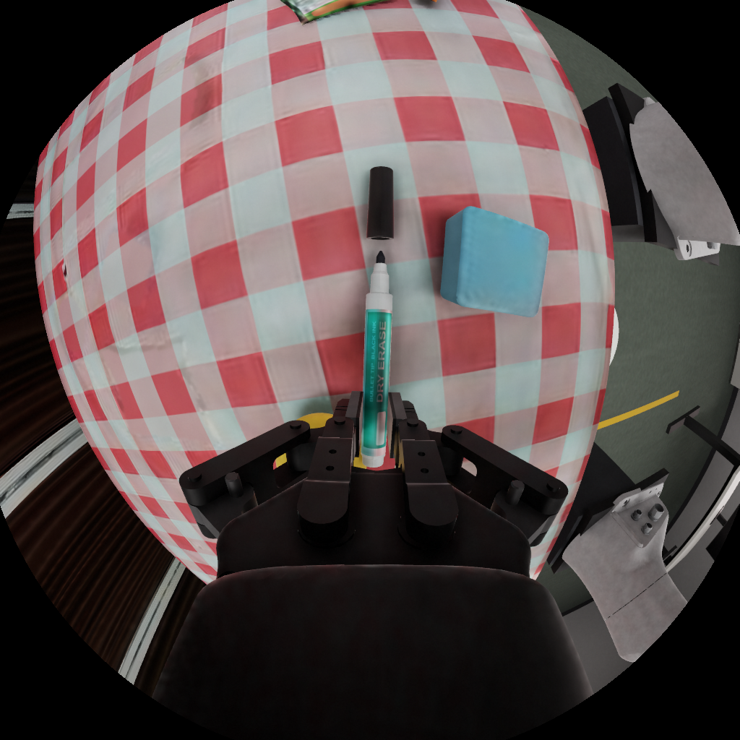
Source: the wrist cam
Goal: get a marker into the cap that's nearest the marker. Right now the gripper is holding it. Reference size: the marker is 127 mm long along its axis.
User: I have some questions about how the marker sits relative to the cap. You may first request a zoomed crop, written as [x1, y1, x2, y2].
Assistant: [330, 200, 430, 300]
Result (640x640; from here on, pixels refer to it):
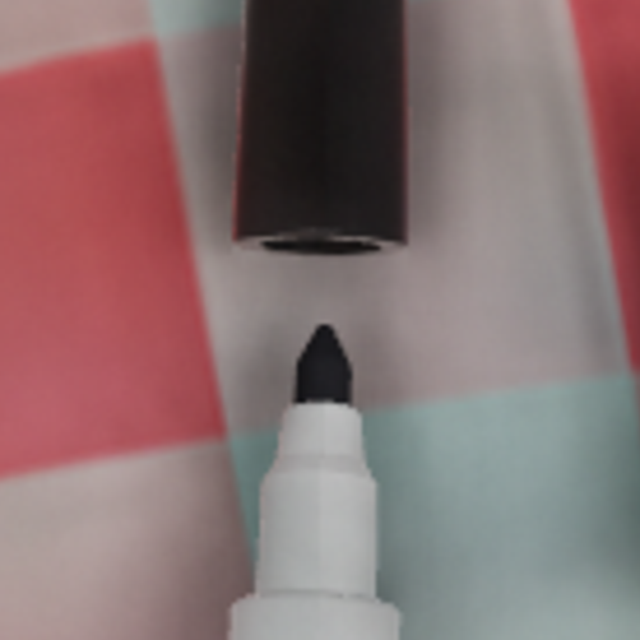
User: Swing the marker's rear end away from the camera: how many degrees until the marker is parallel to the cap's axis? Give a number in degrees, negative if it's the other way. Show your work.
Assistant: If it were straight, the marker would be seen about 85° from end-on
It's seen about 71° from end-on
Its rear end leans 85 - 71 = 14° toward the camera, so its leading end points away from the camera
Final answer: 14
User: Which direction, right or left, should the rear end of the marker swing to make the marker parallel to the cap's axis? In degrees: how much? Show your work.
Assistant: Leading end at (324, 326)
20 mm back along its center line: (318, 537)
If it were straight, that would be at (319, 541)
The difference has a component of 1.5 px left
At about 11.12 px/mm, that's 1.5 / 11.12 = 0.1 mm
Its rear end leans asin(0.1 / 20) = 0° that way
Final answer: 0°
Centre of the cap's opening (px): (320, 245)
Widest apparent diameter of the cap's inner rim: 119 px
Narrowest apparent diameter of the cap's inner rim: 14 px
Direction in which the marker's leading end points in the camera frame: [0.04, -0.99, -0.11]
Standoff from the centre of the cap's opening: 7.8 mm
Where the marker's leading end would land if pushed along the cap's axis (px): (326, 242)
